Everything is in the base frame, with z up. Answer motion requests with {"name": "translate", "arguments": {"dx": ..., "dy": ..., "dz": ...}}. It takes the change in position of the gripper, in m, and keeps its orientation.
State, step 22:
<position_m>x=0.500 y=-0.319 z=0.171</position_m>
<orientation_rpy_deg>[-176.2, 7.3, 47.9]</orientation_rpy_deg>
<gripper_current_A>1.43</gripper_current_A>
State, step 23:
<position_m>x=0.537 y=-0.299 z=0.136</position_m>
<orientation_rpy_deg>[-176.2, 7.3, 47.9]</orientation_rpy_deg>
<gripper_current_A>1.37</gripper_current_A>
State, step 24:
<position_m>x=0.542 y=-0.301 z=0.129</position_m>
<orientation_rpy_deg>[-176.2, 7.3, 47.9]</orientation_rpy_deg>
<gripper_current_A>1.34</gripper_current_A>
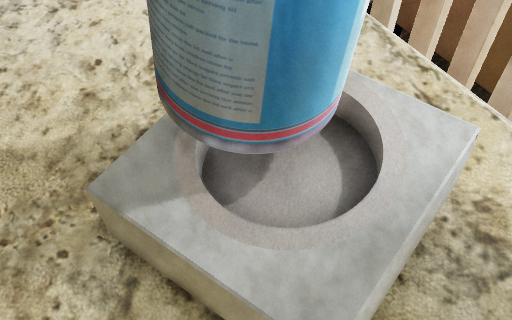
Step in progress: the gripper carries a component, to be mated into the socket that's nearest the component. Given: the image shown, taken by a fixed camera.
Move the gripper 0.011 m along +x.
{"name": "translate", "arguments": {"dx": 0.011, "dy": 0.000, "dz": 0.000}}
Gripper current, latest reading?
1.34 A
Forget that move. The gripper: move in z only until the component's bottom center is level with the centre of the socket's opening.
{"name": "translate", "arguments": {"dx": 0.000, "dy": 0.000, "dz": -0.015}}
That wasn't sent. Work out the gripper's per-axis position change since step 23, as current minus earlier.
x=0.005 y=-0.002 z=-0.007
